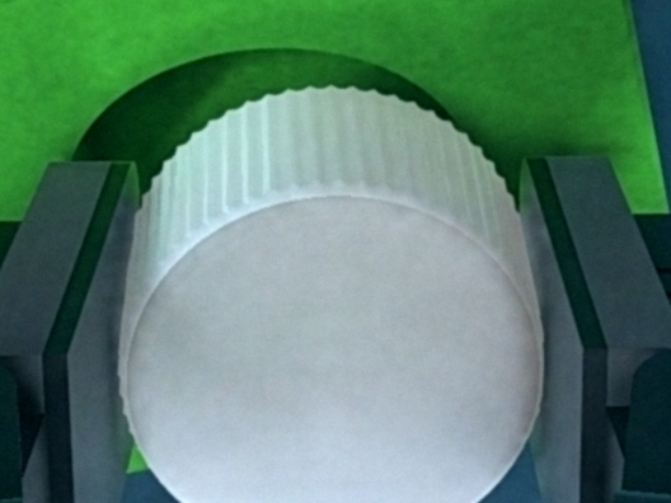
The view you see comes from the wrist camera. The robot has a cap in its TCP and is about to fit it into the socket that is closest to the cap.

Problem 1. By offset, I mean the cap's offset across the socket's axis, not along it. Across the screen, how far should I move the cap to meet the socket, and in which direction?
4 mm to the left
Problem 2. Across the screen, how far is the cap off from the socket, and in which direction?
4 mm to the right
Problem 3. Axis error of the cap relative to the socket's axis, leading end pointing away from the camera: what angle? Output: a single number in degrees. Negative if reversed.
22.2
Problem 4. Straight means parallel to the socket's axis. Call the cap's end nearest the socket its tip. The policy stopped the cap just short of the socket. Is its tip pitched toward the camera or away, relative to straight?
Its tip is pitched away from the camera.
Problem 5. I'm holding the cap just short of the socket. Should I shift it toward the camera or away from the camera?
I should shift it toward the camera.
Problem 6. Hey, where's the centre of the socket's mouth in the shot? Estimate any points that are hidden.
[271, 192]
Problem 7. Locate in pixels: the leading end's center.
[327, 266]
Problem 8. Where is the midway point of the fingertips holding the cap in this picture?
[331, 301]
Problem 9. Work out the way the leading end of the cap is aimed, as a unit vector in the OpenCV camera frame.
[-0.05, -0.32, 0.95]
